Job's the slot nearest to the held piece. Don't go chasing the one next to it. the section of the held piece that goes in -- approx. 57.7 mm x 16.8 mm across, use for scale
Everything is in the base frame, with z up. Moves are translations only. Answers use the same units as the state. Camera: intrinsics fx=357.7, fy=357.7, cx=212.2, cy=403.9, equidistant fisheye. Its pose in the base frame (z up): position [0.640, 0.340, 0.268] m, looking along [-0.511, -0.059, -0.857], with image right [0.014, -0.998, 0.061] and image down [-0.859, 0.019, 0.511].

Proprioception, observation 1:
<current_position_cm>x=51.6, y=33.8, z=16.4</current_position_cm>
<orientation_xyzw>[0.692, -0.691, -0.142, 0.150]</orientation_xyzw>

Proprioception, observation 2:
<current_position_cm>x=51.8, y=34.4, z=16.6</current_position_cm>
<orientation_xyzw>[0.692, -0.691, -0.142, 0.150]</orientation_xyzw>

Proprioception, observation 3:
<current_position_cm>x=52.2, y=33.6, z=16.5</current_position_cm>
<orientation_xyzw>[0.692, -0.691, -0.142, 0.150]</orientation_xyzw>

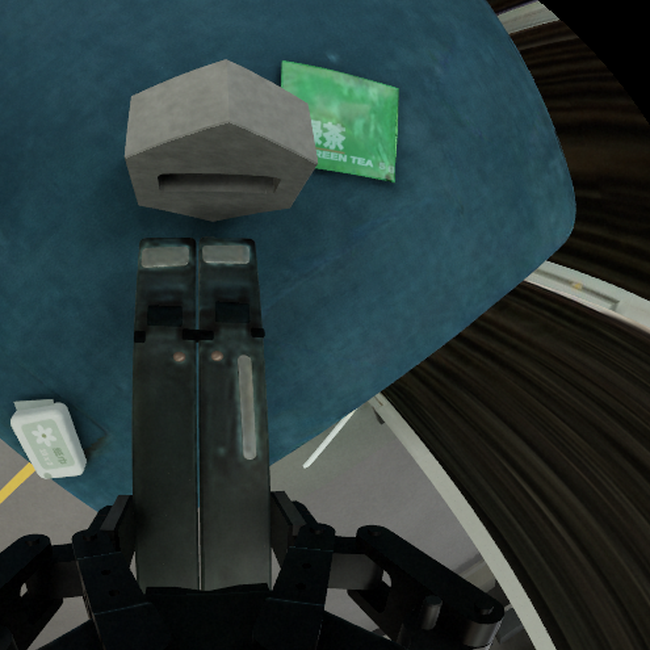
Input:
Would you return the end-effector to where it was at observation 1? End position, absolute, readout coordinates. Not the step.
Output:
x=51.6, y=33.8, z=16.4
